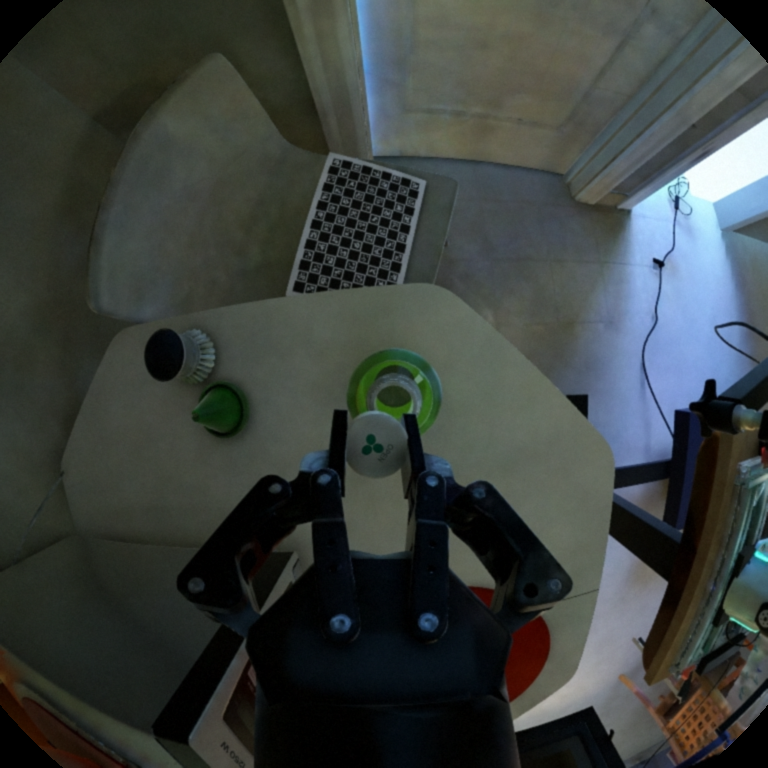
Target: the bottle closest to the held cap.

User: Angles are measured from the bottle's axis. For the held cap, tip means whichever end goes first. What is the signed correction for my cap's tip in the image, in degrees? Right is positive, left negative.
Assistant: 6.9°
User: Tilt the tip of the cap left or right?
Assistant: Right
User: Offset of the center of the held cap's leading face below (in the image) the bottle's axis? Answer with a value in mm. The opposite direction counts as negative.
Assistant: 16.5
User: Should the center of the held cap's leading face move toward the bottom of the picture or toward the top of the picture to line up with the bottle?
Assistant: up
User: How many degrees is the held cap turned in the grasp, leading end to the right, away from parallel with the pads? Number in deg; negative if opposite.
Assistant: -0.2
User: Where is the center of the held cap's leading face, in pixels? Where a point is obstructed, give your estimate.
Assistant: (374, 440)
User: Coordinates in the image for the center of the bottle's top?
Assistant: (393, 405)
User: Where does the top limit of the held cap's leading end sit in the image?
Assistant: (374, 410)
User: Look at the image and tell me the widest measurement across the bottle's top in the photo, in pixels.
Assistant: 48 px
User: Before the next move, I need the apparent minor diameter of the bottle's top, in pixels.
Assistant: 47 px
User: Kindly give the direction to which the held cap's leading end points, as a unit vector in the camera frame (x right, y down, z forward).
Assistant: [-0.09, 0.00, 1.00]
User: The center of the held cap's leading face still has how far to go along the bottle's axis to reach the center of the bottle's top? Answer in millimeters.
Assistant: Can't tell exactly from nearly end-on: roughly 0 to 18 mm. A look from the side would help.
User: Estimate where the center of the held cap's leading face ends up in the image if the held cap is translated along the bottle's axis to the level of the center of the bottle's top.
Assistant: (375, 436)
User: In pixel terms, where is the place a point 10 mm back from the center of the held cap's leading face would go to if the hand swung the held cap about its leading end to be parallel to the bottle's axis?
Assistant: (372, 445)
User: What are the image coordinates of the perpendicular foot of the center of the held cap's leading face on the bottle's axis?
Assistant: (393, 407)
